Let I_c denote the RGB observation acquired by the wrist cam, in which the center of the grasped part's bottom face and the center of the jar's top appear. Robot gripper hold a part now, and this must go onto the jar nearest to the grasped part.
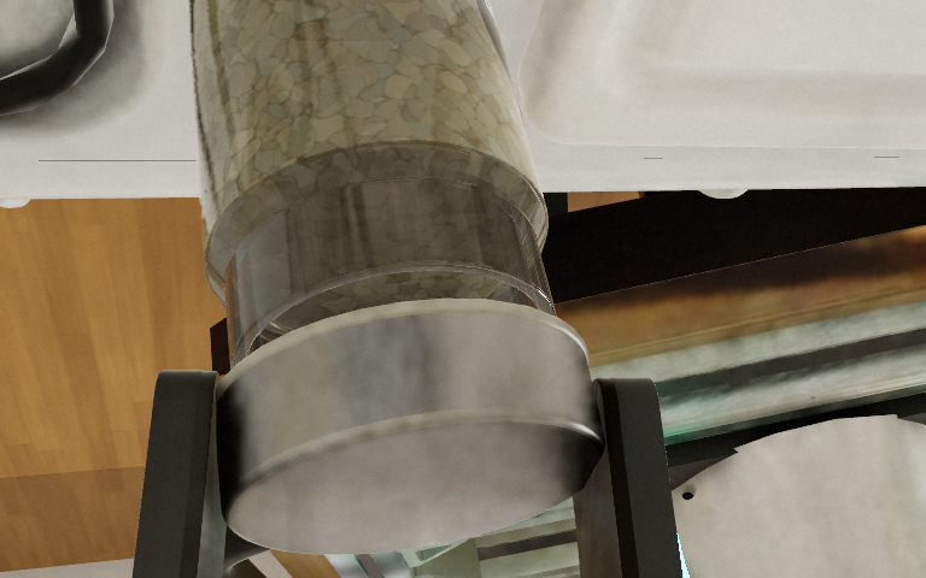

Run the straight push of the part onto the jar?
Not yet. Swing the part's back end 3.5 deg nearer to the camera, pivoting on its leading end. Shift the part 5.1 mm nearer to the camera. Then push it straight on.
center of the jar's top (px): [397, 356]
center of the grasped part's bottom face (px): [402, 388]
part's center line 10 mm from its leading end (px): [414, 466]
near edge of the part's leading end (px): [387, 300]
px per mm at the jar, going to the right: 8.5
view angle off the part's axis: 66.4 deg
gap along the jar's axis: 1.6 mm
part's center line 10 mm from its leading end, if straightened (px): [415, 464]
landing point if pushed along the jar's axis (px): [400, 376]
